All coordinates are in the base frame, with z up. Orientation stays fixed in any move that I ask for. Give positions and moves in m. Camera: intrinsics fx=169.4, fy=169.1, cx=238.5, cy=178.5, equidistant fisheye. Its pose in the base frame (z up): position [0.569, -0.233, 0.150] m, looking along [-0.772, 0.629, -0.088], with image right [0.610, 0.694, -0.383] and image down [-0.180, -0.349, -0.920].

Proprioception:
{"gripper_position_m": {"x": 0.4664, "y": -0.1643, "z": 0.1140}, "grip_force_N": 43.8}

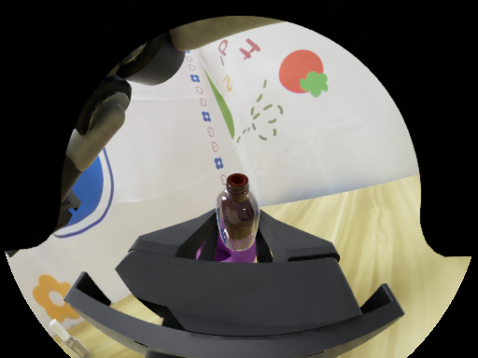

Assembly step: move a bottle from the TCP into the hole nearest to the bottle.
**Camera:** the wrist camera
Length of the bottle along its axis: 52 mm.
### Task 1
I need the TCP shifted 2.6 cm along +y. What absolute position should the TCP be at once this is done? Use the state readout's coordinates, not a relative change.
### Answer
{"x": 0.4664, "y": -0.1383, "z": 0.1140}
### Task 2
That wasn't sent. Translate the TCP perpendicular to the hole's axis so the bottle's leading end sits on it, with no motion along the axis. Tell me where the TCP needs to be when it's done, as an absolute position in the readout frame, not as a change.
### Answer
{"x": 0.4557, "y": -0.1761, "z": 0.1210}
